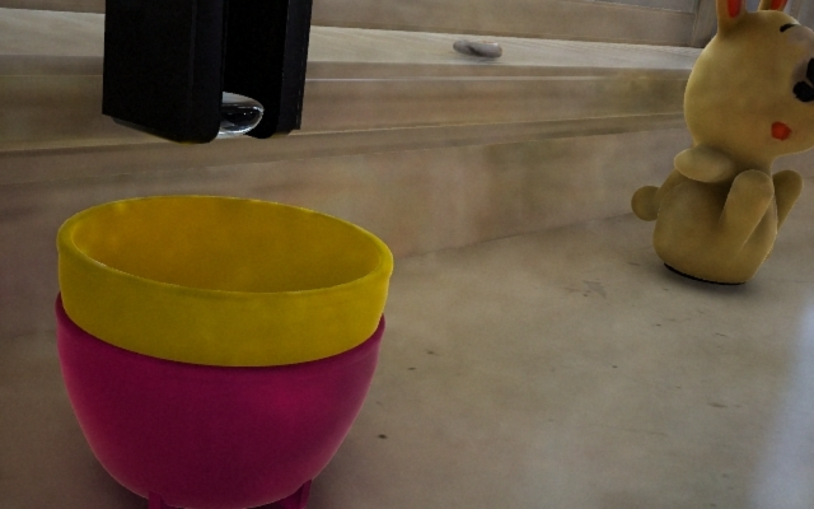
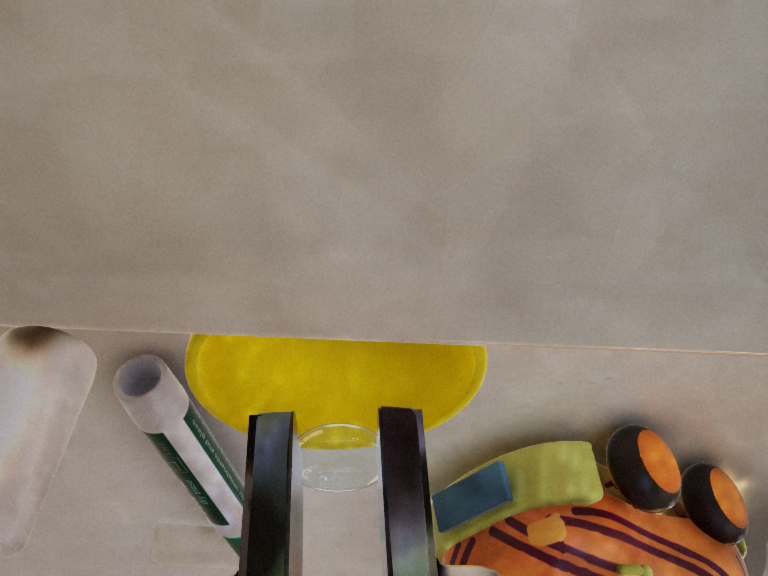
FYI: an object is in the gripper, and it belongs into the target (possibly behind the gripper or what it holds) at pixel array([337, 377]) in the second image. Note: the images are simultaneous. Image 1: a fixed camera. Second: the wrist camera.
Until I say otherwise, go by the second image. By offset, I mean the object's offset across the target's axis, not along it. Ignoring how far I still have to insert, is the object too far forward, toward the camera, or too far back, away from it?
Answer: It's too far forward.
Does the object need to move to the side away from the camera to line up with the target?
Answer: Yes
